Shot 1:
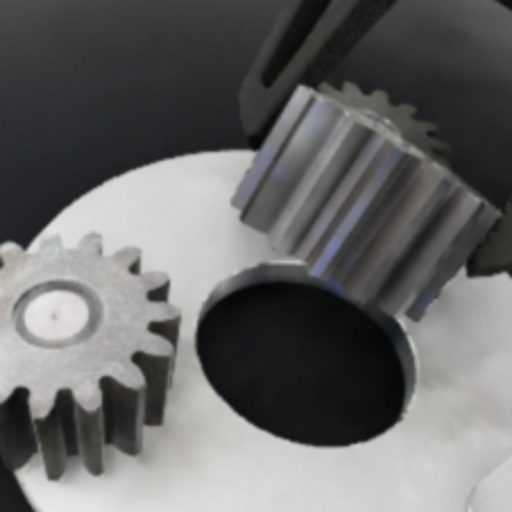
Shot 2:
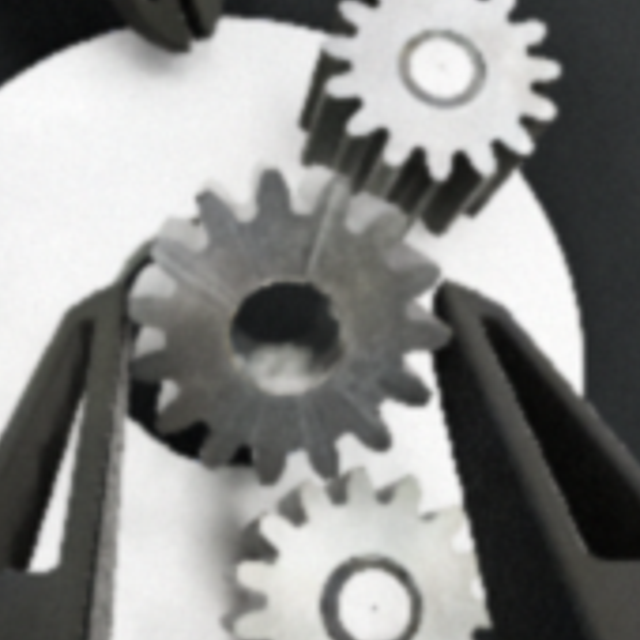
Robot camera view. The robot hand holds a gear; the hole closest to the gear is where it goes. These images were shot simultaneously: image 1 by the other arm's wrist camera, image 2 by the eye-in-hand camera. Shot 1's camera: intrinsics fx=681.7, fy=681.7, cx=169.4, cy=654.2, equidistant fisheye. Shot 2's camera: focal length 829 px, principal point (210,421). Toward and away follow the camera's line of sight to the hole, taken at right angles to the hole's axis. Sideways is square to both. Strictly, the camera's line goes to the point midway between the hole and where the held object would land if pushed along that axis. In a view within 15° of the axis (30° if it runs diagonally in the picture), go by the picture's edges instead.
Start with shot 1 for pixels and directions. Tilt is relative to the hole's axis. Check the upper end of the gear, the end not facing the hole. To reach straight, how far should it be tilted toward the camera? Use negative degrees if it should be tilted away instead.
30°
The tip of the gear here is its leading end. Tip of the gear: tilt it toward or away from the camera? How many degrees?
Away, 30°
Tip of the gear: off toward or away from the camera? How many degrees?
Toward, 30°
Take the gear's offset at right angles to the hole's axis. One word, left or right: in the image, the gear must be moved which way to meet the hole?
right
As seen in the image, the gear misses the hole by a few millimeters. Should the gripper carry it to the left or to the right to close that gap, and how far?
To the right, 3.6 mm
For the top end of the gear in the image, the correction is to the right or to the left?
left
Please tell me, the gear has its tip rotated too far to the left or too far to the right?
Too far to the left.
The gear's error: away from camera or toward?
Away from the camera.
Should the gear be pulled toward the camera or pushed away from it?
pulled
